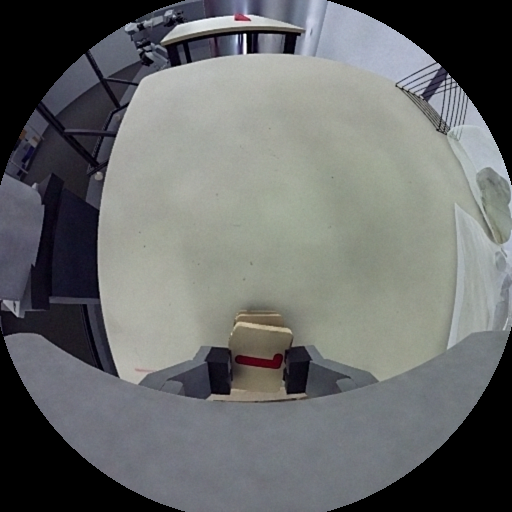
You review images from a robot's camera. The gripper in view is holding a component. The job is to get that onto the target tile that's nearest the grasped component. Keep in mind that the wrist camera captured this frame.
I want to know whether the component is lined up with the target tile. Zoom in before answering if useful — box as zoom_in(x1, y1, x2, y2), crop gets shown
zoom_in(200, 290, 330, 420)
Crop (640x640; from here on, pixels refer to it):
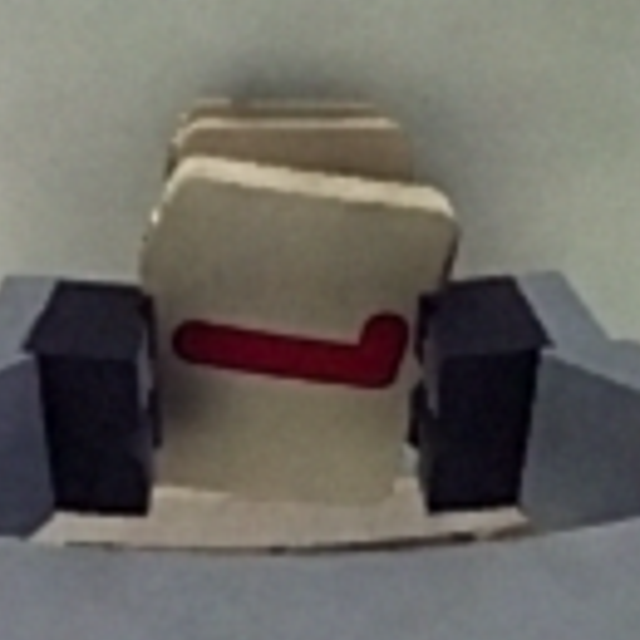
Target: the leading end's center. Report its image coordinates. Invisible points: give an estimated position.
(277, 332)
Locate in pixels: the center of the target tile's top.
(288, 277)
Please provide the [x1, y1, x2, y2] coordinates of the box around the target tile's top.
[164, 124, 415, 415]
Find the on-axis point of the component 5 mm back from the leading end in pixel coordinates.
(277, 357)
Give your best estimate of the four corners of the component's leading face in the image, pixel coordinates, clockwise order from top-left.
(159, 147), (454, 189), (379, 477), (117, 444)
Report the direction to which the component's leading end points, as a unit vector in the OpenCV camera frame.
[-0.01, 0.03, 1.00]
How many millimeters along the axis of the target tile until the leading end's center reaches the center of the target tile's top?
13.9 mm
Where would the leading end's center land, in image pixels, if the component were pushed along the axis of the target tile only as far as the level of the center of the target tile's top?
(275, 291)
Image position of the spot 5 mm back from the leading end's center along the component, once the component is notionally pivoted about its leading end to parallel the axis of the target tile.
(278, 349)
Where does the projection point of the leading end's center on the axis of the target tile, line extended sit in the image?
(293, 316)
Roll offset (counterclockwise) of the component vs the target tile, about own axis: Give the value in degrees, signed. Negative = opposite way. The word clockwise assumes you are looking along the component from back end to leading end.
-9
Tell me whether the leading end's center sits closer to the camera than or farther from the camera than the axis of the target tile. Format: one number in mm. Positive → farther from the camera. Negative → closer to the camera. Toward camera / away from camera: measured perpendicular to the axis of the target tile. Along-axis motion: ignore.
1.6
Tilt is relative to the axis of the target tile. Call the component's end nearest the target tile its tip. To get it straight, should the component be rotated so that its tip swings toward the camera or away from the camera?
Away from the camera
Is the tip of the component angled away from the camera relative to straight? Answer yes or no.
no
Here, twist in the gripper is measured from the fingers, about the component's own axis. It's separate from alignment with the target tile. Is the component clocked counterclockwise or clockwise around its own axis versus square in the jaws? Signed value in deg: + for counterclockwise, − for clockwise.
-9
